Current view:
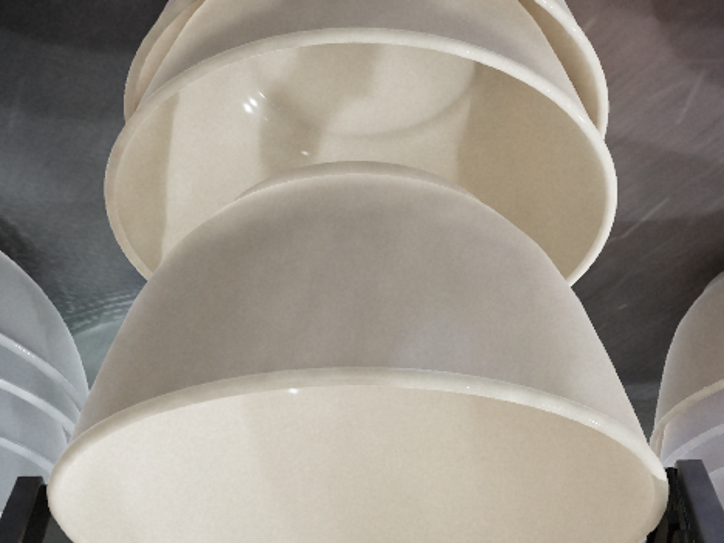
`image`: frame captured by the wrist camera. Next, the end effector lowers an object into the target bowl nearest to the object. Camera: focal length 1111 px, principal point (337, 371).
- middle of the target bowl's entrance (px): (359, 225)
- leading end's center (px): (355, 254)
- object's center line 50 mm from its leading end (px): (356, 525)
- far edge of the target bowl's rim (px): (356, 349)
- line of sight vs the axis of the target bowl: 53°
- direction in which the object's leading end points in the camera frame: [0.00, -0.88, 0.48]
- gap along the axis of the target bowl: 10.4 mm
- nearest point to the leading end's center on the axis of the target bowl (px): (358, 272)
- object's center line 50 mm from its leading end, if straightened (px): (350, 523)
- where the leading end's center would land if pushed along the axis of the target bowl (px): (356, 206)

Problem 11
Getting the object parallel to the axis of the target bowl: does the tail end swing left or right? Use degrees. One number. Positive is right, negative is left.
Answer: -1

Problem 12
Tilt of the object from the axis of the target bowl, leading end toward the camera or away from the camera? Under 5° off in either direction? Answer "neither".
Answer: neither

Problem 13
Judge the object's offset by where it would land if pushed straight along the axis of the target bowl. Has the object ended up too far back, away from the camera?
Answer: No

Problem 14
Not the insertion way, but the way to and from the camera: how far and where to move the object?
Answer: 5.6 mm farther from the camera

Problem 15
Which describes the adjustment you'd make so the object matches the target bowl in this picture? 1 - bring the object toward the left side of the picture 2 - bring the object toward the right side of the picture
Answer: 2

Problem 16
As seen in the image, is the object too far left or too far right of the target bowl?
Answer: Too far left
